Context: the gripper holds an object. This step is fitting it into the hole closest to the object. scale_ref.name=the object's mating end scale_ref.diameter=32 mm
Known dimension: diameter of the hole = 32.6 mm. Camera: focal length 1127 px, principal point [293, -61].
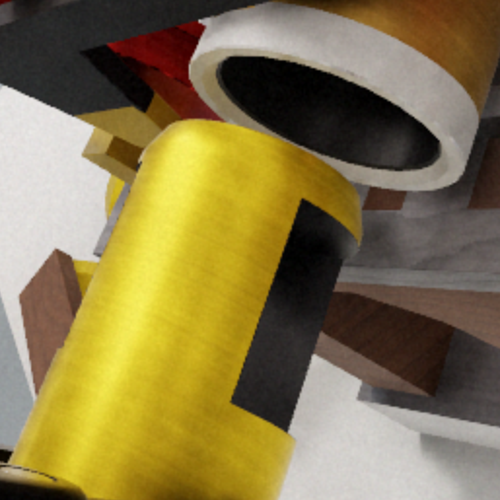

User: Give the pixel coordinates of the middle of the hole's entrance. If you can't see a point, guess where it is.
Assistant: [322, 121]

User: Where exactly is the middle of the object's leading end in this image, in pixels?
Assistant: [262, 167]

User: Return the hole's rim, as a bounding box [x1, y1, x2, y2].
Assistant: [206, 58, 441, 176]

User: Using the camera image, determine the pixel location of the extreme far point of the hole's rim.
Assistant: [306, 157]

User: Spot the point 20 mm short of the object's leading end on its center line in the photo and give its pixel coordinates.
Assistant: [209, 307]

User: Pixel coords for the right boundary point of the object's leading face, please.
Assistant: [362, 205]

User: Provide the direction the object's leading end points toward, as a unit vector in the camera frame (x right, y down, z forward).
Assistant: [0.33, -0.81, 0.48]

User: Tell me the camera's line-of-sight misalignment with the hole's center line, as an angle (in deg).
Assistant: 70

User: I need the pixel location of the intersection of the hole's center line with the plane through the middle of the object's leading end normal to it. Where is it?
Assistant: [300, 178]

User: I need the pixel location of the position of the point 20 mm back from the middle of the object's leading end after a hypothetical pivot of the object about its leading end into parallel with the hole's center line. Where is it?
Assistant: [207, 307]

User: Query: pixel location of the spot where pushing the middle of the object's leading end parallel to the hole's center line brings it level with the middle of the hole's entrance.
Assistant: [283, 111]

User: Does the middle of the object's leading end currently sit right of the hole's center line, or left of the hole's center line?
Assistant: left

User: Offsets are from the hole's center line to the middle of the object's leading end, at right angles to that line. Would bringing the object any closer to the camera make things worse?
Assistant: No

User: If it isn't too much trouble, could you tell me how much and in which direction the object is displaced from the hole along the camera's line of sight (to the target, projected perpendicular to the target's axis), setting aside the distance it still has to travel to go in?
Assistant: 1.9 mm away from the camera

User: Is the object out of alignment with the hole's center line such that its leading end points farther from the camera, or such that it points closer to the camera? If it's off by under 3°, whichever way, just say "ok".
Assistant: ok

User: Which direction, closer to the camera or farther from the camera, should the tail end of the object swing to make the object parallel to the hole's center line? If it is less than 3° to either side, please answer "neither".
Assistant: neither

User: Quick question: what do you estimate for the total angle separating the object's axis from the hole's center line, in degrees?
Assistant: 1
